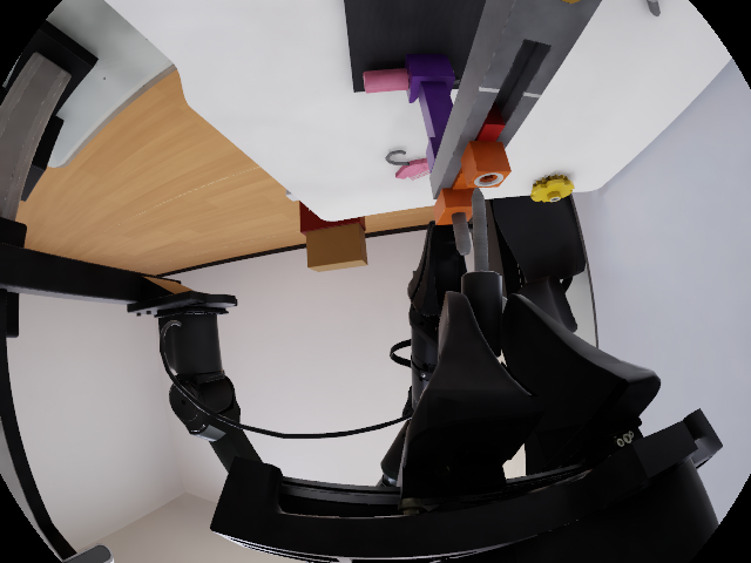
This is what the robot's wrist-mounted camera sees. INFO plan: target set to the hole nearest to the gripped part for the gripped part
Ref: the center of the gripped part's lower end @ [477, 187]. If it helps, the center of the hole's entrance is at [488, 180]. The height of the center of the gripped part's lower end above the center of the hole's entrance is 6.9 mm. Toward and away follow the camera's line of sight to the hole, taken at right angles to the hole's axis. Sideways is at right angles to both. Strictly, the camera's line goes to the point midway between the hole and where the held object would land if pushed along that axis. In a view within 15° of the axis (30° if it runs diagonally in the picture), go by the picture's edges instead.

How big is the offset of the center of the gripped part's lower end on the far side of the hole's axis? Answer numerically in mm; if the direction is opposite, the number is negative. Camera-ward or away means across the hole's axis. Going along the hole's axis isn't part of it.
-9
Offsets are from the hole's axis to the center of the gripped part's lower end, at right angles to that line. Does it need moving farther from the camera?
Yes.
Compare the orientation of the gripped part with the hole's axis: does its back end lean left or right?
Left
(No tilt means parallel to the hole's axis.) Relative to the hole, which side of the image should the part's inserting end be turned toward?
Left
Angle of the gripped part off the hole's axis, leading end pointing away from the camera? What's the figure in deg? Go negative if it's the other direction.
5
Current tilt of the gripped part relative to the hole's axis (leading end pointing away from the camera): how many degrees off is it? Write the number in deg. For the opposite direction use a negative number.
5
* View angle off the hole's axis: 66°
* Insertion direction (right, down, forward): [-0.10, -0.98, 0.14]
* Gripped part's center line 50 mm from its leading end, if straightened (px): [497, 297]
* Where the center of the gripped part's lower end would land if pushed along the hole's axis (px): [473, 174]
